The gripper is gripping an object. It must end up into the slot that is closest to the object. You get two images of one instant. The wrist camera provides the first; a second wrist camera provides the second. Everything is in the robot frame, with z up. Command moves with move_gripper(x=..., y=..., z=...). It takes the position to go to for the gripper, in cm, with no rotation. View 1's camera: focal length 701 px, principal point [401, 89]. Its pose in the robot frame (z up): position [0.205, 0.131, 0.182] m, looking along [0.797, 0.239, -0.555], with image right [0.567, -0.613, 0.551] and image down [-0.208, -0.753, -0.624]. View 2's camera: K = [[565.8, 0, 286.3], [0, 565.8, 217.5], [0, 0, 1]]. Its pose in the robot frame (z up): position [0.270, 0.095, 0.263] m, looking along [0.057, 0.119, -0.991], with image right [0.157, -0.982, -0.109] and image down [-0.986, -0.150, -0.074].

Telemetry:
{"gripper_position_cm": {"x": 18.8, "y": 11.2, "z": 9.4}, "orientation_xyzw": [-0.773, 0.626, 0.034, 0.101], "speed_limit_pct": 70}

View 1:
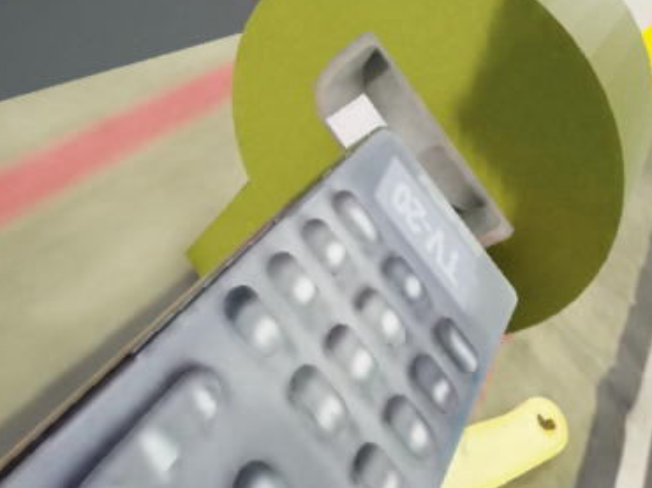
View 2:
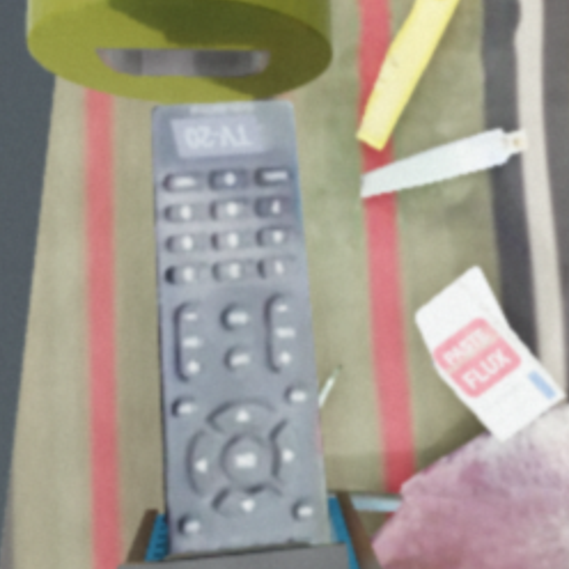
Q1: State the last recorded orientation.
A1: [-0.773, 0.626, 0.034, 0.101]
